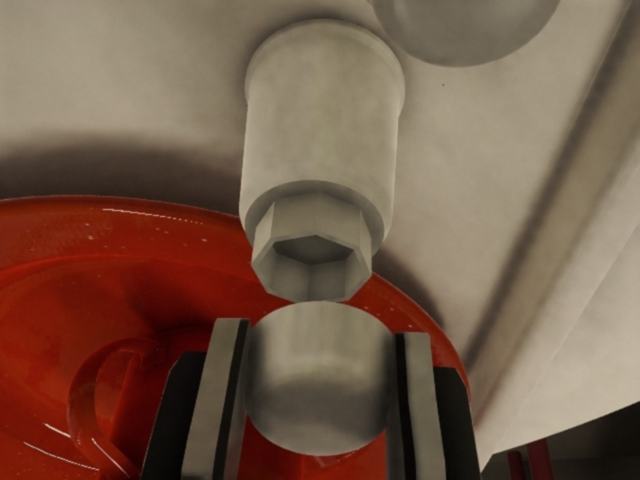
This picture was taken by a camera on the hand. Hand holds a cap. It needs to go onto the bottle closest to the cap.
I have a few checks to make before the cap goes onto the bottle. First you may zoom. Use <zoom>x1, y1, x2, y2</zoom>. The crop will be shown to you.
<zoom>160, 120, 520, 480</zoom>
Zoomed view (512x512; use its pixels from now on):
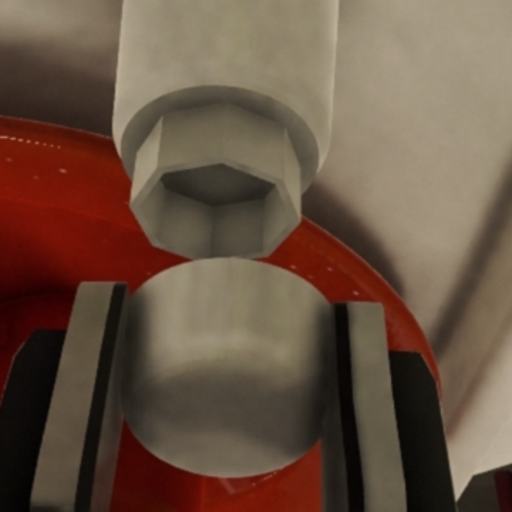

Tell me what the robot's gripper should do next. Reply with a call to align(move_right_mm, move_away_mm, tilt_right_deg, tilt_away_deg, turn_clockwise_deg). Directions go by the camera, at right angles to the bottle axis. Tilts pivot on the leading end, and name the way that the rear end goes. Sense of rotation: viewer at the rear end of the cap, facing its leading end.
align(-3.4, -6.3, 0, 9, 0)

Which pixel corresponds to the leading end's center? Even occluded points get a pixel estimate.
[229, 336]

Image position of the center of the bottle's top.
[215, 214]

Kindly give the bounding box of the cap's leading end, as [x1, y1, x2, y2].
[121, 257, 340, 405]

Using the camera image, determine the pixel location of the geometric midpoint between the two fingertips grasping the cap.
[230, 328]

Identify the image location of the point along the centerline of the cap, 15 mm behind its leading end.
[225, 421]

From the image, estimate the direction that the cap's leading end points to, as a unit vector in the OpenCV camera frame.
[0.04, -0.63, 0.77]

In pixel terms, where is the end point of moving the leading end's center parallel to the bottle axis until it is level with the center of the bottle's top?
[235, 241]
